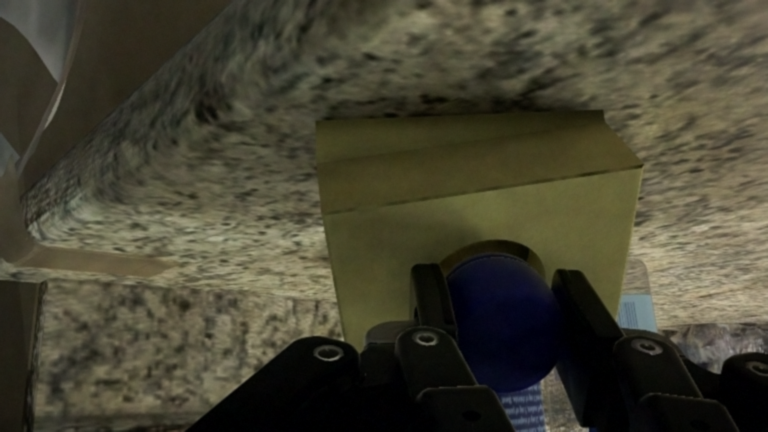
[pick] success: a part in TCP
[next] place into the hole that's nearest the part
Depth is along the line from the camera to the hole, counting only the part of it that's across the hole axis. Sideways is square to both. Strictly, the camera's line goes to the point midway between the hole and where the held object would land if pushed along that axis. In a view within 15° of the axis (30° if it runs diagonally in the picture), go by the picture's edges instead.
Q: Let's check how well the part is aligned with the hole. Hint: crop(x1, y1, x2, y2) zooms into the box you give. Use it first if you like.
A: crop(340, 140, 590, 390)
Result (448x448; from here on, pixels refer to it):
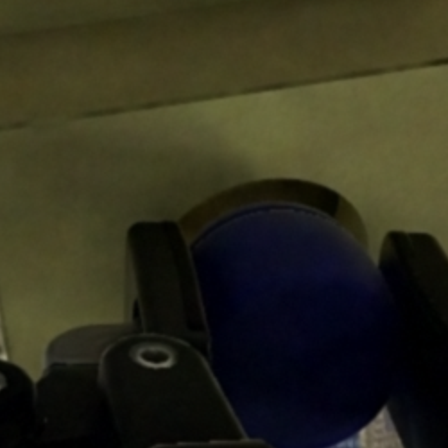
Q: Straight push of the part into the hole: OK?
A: Not yet. Tilt the part's back end 18 degrees away from the camera, pivoting on its leading end. Then guide it straight in.
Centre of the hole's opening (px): (259, 268)
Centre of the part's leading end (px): (267, 289)
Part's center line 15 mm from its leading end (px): (286, 337)
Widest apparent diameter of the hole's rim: 225 px
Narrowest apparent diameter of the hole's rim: 161 px
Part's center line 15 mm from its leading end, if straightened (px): (295, 362)
